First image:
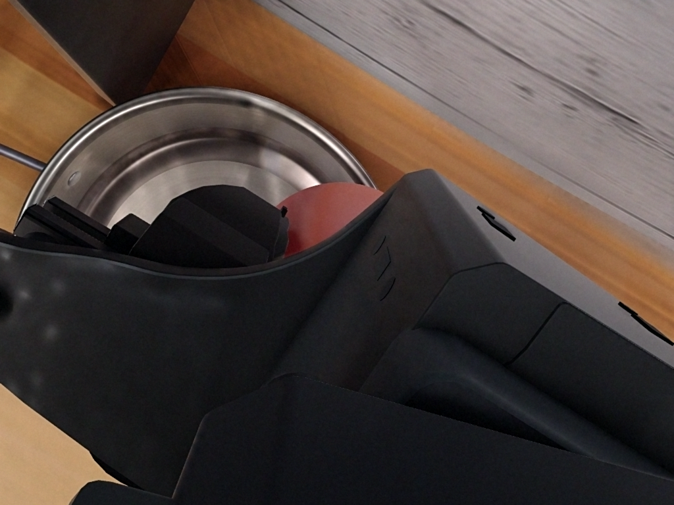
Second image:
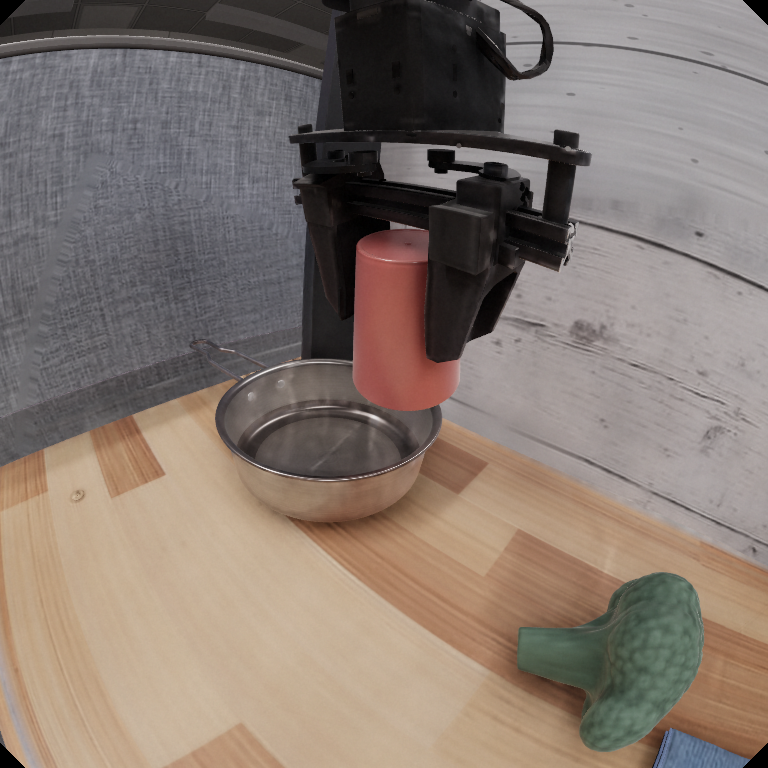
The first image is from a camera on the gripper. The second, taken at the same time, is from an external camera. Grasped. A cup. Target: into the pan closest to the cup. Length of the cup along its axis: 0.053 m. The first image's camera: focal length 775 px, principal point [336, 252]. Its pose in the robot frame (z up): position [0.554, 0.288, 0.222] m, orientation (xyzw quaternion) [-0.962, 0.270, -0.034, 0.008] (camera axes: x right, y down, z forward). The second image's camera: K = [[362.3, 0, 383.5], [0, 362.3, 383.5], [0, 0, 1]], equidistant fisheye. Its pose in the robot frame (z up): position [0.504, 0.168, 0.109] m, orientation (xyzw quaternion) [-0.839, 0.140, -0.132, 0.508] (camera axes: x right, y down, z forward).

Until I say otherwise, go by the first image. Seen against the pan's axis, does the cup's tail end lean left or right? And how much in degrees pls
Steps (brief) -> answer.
Leading end at [339, 276]
10 mm back along its center line: [340, 288]
If it were straight, that would be at [343, 275]
The difference has a component of 2.7 px left
At about 4.75 px/mm, that's 2.7 / 4.75 = 0.6 mm
Its tail end leans asin(0.6 / 10) = 3° that way, so its leading end points right
Final answer: 3° left

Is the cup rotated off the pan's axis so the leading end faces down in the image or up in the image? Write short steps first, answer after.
Leading end at [339, 276]
10 mm back along its center line: [340, 288]
If it were straight, that would be at [343, 275]
The difference has a component of 12.7 px down in the image
At about 4.76 px/mm, that's 12.7 / 4.76 = 2.7 mm
Its tail end leans asin(2.7 / 10) = 16° that way, so its leading end points up in the image
Final answer: Up

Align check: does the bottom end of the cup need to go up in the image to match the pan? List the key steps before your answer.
Leading end at [339, 276], pan at [207, 281]
Gap along the axis ≈ 19.6 mm
Pushed straight in, it lands at [334, 276]
Its miss has a component of 5.2 px up in the image
Scale that way ≈ 4.06 px/mm
Offset = 5.2 / 4.06 = 1.3 mm
Final answer: No
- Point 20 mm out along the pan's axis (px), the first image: [197, 281]
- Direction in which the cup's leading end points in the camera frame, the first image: [0.00, -0.23, 0.97]
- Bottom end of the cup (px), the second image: [406, 373]
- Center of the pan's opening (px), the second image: [328, 405]
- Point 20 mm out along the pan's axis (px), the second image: [328, 362]
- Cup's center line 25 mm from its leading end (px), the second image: [407, 318]
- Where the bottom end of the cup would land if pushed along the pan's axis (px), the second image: [401, 415]

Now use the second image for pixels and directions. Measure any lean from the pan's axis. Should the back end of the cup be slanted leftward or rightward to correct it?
It should be slanted rightward.

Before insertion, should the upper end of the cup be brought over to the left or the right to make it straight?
right

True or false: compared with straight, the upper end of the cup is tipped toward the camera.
True

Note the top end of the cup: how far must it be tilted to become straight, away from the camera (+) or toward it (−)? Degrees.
15°
